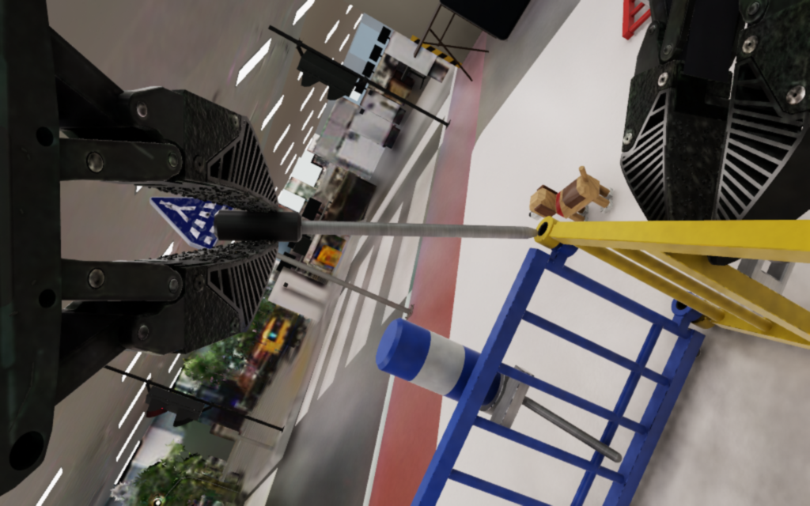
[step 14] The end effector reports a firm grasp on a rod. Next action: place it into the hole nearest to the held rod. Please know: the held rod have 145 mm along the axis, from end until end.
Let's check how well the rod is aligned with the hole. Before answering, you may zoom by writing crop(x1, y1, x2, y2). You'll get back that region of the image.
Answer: crop(470, 160, 580, 270)
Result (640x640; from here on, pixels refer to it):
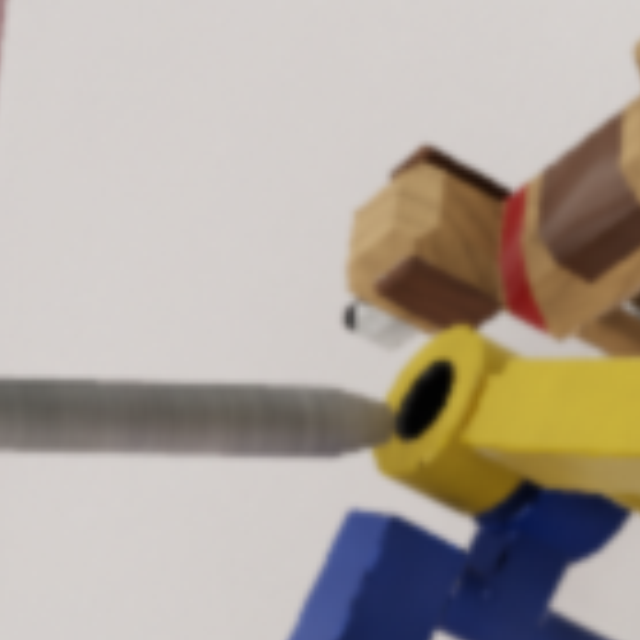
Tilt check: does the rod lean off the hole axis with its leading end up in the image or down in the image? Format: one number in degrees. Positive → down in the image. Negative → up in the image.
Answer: -24
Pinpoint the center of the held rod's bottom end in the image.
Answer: (386, 424)
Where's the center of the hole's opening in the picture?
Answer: (424, 400)
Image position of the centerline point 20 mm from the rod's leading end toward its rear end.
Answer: (157, 418)
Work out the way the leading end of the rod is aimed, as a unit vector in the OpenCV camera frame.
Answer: [0.98, 0.01, 0.20]
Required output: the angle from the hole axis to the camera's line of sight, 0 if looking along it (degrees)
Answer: 64
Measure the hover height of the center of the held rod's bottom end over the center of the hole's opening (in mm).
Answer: 2.2
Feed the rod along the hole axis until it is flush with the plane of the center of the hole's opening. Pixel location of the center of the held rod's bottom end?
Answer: (408, 435)
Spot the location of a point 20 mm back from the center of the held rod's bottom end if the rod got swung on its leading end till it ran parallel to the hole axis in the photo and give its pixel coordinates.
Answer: (183, 318)
